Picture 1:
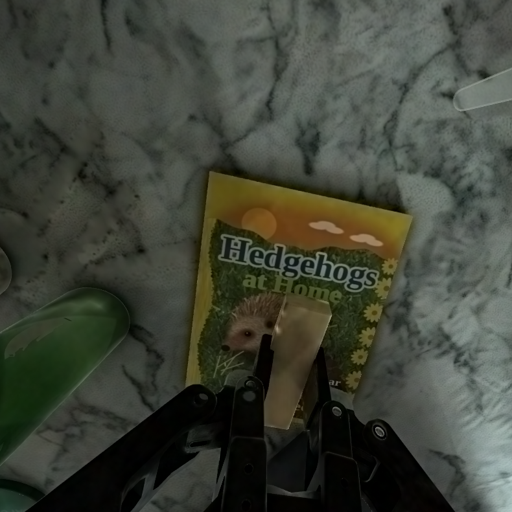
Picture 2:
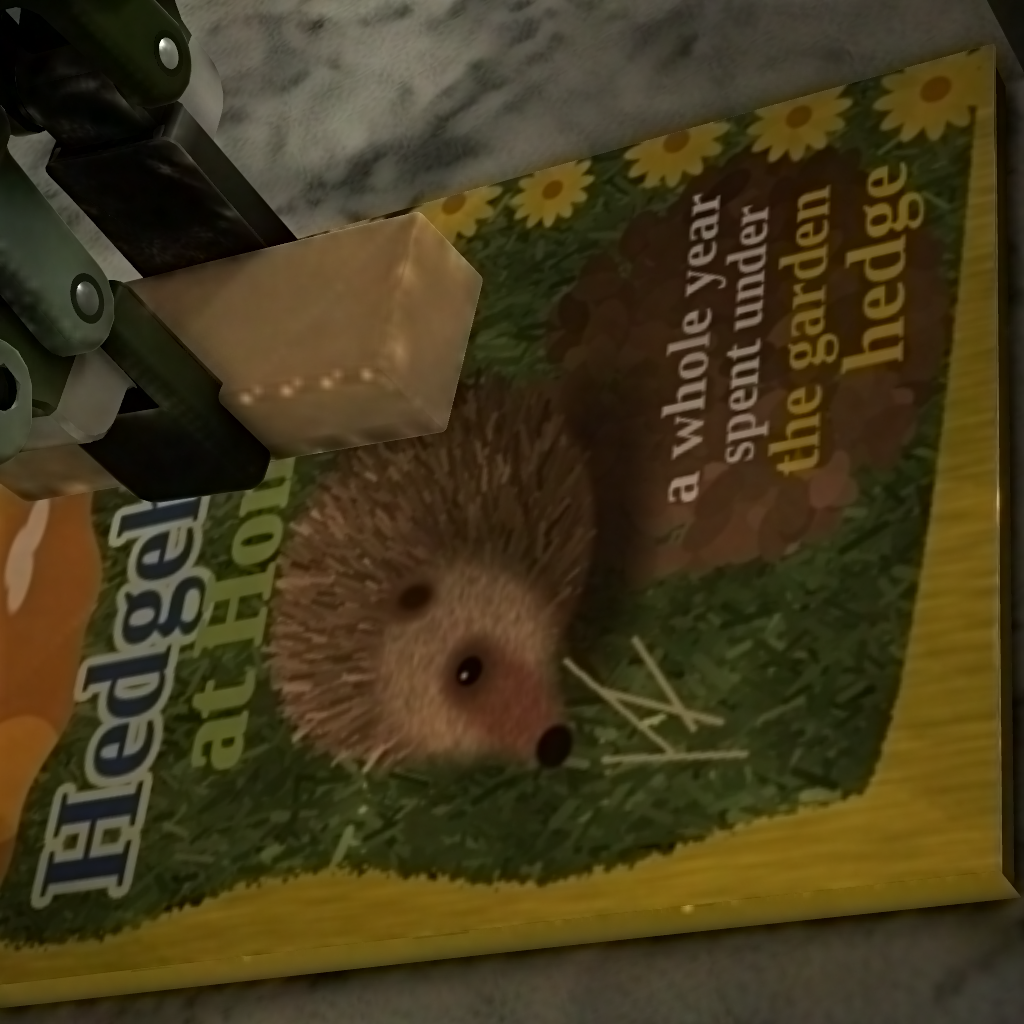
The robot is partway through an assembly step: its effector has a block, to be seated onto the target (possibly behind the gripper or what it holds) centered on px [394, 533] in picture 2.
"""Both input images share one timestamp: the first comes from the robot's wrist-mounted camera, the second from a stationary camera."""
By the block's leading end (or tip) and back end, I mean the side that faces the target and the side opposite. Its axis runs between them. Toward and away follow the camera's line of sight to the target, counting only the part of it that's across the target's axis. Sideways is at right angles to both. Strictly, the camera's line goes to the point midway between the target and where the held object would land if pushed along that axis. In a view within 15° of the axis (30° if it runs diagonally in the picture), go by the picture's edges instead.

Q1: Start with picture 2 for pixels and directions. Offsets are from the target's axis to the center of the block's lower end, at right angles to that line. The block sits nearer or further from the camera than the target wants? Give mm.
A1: Further, 3.2 mm.

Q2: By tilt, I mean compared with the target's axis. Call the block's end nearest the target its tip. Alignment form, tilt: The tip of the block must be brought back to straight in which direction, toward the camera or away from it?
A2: The tip must be brought back 4° away from the camera.

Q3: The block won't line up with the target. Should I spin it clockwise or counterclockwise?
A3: Spin it 7° counterclockwise.

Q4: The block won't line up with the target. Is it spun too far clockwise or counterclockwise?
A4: It's spun 7° too far clockwise.

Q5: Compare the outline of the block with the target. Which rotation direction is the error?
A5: Clockwise
